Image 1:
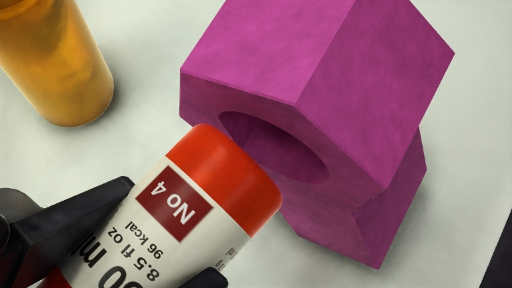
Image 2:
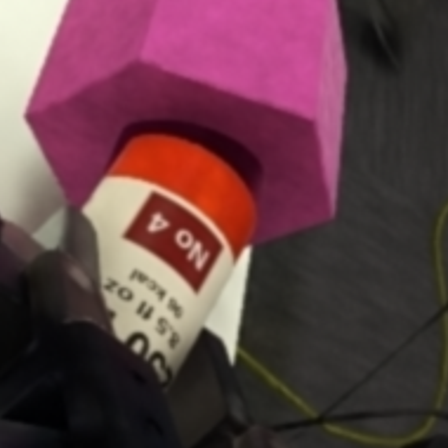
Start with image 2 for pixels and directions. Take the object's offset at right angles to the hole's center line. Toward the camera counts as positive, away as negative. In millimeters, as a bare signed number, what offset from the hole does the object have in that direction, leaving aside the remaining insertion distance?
9.8

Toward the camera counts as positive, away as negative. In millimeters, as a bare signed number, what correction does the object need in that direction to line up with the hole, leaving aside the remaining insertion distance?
-9.8

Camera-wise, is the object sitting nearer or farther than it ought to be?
nearer

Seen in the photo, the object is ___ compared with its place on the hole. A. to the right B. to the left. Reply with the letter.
A

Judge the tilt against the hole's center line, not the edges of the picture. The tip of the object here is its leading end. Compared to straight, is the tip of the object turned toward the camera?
No

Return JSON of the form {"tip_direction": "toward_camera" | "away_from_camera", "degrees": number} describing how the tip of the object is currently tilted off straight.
{"tip_direction": "away_from_camera", "degrees": 2}

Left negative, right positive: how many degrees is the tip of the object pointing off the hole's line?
16°

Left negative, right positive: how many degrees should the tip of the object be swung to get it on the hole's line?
-16°
